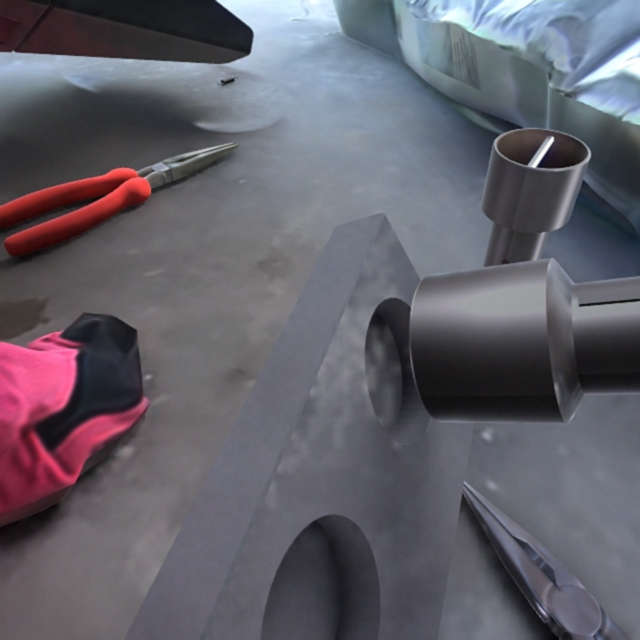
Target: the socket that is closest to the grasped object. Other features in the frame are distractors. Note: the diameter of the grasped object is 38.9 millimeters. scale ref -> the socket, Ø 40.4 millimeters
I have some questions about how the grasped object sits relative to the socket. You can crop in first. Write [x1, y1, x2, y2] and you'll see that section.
[270, 170, 640, 540]
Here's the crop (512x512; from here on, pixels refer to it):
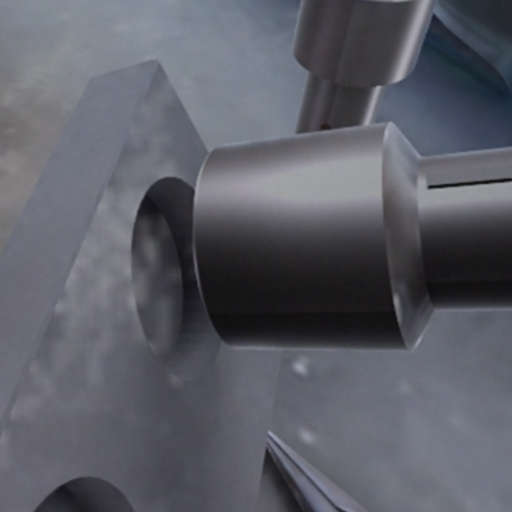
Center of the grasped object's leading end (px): x=230, y=245
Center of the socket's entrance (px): x=184, y=276
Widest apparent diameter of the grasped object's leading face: 204 px
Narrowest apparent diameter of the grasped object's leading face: 69 px
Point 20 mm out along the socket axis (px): x=281, y=267
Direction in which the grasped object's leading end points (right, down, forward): [-0.85, 0.09, 0.52]
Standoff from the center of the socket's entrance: 10.5 mm
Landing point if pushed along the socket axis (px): x=182, y=251
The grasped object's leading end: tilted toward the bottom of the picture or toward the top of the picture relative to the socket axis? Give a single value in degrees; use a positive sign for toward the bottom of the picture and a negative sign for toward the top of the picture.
-3.0
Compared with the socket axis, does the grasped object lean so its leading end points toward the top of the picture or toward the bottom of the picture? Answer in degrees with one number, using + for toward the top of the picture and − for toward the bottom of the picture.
3.0
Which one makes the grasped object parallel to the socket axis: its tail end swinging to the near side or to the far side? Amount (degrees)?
3.9° to the near side
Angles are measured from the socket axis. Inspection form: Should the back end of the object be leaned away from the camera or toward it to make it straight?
The back end should be leaned 3.9° toward the camera.
